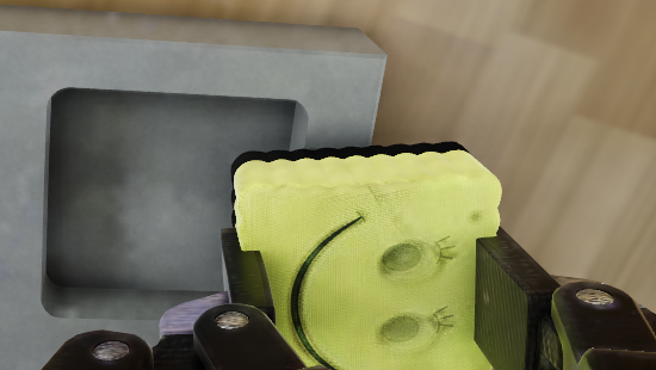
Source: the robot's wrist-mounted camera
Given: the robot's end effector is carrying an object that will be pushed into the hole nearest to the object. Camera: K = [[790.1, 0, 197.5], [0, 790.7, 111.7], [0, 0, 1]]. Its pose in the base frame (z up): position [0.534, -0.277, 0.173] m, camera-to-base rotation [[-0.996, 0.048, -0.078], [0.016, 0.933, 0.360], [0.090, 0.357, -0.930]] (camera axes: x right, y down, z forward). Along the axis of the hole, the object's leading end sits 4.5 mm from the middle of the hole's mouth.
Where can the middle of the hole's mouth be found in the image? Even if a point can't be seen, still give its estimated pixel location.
(170, 213)

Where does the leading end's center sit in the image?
(348, 257)

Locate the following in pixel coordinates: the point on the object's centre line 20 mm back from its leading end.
(369, 300)

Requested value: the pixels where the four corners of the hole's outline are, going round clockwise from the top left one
(45, 85), (311, 100), (278, 322), (40, 317)

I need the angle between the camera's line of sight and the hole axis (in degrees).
28.4 degrees

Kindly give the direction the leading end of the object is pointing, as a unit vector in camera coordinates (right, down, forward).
[-0.02, -0.25, 0.97]

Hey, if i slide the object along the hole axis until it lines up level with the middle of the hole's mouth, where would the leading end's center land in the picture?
(342, 246)

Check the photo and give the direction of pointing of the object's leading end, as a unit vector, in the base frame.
[-0.06, 0.12, -0.99]

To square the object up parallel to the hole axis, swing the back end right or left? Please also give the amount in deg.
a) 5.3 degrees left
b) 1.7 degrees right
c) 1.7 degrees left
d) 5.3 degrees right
b

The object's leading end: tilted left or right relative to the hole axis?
Right

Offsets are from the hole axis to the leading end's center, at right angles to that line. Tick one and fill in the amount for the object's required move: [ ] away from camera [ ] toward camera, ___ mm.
Toward camera, 21.2 mm

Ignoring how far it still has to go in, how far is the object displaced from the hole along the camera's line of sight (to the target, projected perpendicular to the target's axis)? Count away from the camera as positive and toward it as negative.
+21.2 mm

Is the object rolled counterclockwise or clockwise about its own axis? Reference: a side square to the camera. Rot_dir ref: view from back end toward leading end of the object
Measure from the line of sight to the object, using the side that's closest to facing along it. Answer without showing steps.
Clockwise

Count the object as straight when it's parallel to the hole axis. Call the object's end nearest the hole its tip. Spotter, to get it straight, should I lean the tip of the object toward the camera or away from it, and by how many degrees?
Toward the camera, 7.5°

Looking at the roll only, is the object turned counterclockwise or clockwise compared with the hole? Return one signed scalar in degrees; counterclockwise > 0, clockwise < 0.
7.3

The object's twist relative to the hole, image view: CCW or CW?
CCW

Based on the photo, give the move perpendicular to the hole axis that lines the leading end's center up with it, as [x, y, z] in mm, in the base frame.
[38.3, -10.8, 0.0]
